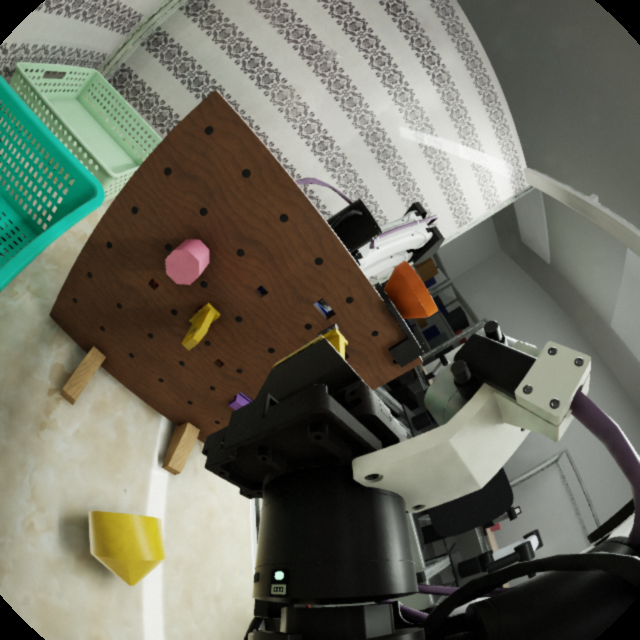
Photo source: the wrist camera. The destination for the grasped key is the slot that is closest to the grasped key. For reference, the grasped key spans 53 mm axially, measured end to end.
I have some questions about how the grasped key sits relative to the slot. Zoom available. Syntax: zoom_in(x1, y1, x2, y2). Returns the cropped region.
zoom_in(270, 280, 370, 380)
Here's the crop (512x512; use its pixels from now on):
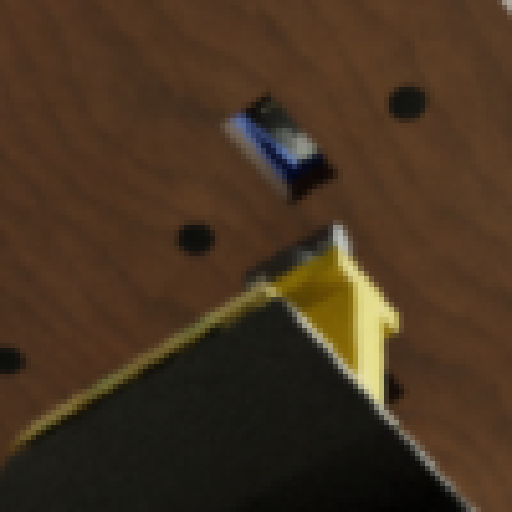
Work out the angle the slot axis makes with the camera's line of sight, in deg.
31°
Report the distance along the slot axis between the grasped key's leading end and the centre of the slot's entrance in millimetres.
22 mm
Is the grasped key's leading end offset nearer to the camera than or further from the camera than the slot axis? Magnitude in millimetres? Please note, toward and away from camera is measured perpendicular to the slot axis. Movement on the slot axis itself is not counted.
Further, 5 mm
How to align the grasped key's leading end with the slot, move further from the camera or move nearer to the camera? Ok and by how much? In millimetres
Nearer, 5 mm
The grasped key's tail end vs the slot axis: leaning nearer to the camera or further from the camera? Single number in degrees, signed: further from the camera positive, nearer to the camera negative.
1
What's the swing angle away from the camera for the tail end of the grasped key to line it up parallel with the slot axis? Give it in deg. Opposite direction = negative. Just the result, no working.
-1
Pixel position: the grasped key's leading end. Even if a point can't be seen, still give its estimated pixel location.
(295, 256)
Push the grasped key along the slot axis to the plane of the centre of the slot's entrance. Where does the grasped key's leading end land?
(285, 175)
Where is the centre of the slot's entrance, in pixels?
(280, 150)
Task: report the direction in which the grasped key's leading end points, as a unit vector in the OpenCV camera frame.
[0.04, -0.55, 0.83]
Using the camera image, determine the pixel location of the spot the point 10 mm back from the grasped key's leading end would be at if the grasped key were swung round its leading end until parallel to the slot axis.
(300, 297)
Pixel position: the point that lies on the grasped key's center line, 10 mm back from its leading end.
(294, 299)
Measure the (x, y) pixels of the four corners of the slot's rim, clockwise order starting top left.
(222, 125), (269, 93), (337, 174), (290, 204)
